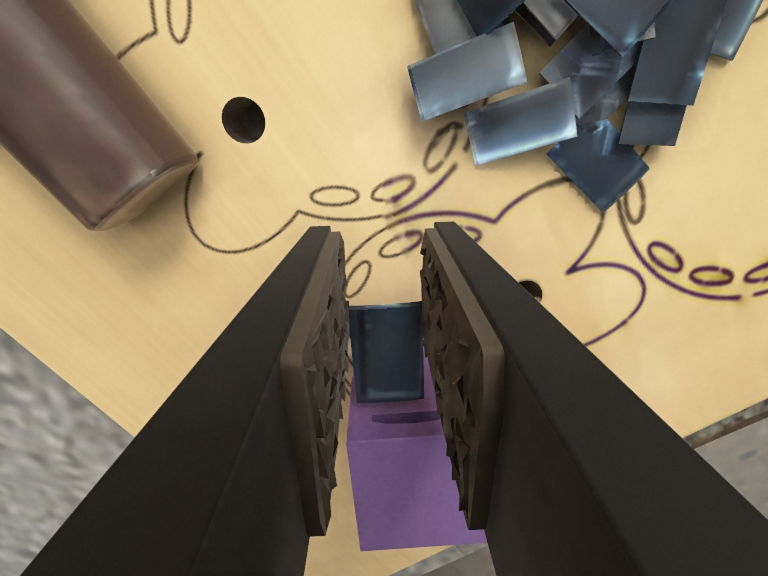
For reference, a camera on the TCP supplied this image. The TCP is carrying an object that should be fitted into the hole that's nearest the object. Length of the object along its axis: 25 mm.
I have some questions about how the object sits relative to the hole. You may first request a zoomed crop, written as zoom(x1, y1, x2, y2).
zoom(300, 270, 530, 500)
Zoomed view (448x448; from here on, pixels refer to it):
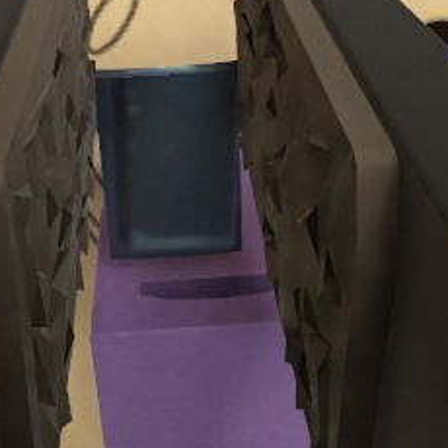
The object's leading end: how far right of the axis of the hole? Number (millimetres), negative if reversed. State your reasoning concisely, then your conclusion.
Leading end at (176, 254), hole at (216, 287)
Gap along the axis ≈ 2.4 mm
Pushed straight in, it lands at (177, 270)
Its miss has a component of 37.5 px left
Scale that way ≈ 8.48 px/mm
Offset = 37.5 / 8.48 = 4.4 mm
Answer: -4.4
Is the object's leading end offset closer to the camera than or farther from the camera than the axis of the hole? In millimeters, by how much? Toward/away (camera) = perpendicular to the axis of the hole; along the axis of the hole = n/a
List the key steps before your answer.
Leading end at (176, 254), hole at (216, 287)
Gap along the axis ≈ 2.4 mm
Pushed straight in, it lands at (177, 270)
Its miss has a component of 19.9 px farther from the camera
Scale that way ≈ 5.79 px/mm
Offset = 19.9 / 5.79 = 3.4 mm
Answer: farther, 3.4 mm
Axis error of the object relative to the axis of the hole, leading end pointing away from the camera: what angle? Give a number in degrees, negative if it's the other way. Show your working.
If it were straight, the object would be seen about 51° from end-on
It's seen about 51° from end-on
Its tail end leans 51 - 51 = 0°
Answer: 0
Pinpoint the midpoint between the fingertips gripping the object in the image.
(163, 32)
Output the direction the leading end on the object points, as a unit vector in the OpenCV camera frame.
[0.06, 0.92, 0.40]
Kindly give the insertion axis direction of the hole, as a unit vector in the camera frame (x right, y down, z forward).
[0.06, 0.92, 0.39]
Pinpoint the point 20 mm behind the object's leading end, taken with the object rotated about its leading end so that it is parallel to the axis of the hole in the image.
(165, 105)
